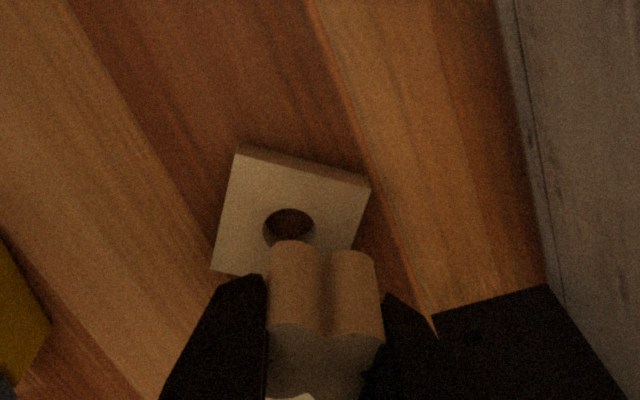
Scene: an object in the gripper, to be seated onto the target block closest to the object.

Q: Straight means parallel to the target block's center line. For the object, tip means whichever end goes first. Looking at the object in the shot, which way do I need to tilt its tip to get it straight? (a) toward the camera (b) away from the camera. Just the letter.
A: b
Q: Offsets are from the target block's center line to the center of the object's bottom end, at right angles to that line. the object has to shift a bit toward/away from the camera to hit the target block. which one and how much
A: away, 5.7 mm
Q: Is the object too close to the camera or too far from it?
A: Too close
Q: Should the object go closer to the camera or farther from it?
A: Farther
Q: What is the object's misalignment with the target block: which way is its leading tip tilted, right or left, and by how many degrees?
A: Right, 2 degrees
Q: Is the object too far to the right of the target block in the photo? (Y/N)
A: Y
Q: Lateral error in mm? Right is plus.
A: 7.5 mm
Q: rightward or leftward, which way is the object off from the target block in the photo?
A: rightward
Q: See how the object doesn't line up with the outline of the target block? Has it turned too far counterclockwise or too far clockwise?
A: counterclockwise
